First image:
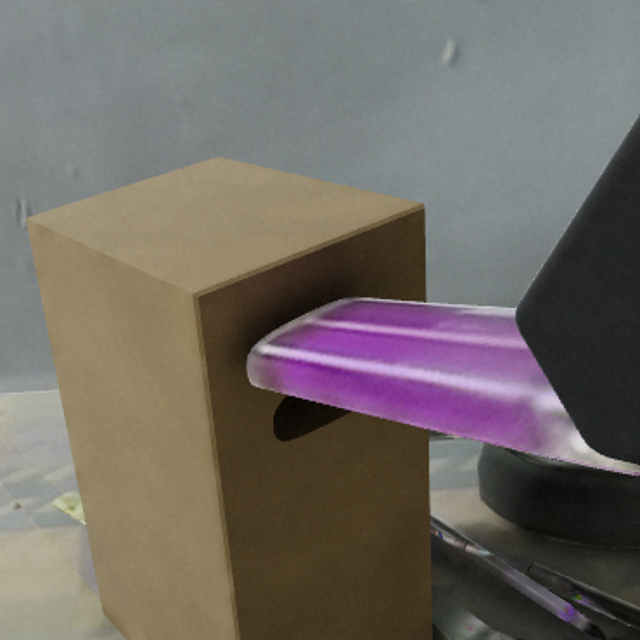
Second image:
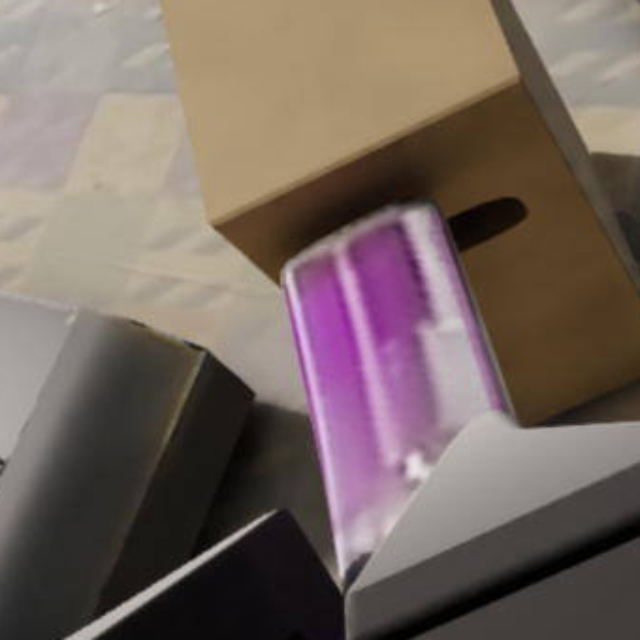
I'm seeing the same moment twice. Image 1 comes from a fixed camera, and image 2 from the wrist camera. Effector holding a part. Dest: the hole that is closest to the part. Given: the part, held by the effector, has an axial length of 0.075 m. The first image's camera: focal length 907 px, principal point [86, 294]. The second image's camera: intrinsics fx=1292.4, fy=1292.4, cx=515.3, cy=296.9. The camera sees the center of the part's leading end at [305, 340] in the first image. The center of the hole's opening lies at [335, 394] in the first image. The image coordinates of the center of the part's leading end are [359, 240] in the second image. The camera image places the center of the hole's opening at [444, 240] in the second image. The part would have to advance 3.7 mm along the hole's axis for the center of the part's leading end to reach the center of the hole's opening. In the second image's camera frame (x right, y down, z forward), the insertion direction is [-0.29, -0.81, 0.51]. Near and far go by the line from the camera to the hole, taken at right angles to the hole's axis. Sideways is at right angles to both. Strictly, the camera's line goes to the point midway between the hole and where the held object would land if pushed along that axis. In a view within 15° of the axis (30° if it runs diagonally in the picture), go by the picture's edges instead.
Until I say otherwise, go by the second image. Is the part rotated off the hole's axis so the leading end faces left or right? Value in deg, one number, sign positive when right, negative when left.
1
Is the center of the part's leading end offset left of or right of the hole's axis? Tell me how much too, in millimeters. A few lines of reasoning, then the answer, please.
Leading end at [359, 240], hole at [444, 240]
Gap along the axis ≈ 3.7 mm
Pushed straight in, it lands at [352, 218]
Its miss has a component of 80.7 px left
Scale that way ≈ 7.35 px/mm
Offset = 80.7 / 7.35 = 11.0 mm
Answer: left, 11.0 mm
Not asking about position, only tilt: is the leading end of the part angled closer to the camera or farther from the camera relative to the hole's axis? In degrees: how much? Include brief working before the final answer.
If it were straight, the part would be seen about 55° from end-on
It's seen about 43° from end-on
Its tail end leans 55 - 43 = 12° closer to the camera, so its leading end points farther from the camera
Answer: farther, 12°
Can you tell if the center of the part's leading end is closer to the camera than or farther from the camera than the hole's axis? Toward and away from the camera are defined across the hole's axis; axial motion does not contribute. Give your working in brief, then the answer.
The second image: leading end at [359, 240], hole at [444, 240]
The first image: leading end at [305, 340], hole at [335, 394]
Let g be the gap along the axis, d the offset away from the second image's camera, and s the offset to the right in the second image
s ≈ -11.0 mm
In the second image it looks -3.6 mm out along the axis: 0.83 g + 0.56 d + 0.02 s = -3.6
In the first image it looks -5.0 mm across the axis (down is positive): 0.89 d - 0.47 s = -5.0
Solving: g = 3.6 mm, d = -11.4 mm
Answer: closer
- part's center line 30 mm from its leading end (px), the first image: [486, 365]
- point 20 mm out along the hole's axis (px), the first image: [439, 446]
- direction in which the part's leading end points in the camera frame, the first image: [-0.47, -0.05, 0.88]
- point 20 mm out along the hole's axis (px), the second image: [484, 359]
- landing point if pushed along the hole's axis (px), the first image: [288, 332]
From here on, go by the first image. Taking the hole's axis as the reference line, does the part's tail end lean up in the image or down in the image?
up
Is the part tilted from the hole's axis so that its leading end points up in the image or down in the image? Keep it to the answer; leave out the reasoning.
down
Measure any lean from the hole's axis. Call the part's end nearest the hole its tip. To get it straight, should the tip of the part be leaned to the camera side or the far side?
Lean it 7° to the camera side.
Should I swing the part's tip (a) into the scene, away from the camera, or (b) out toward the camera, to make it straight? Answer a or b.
b
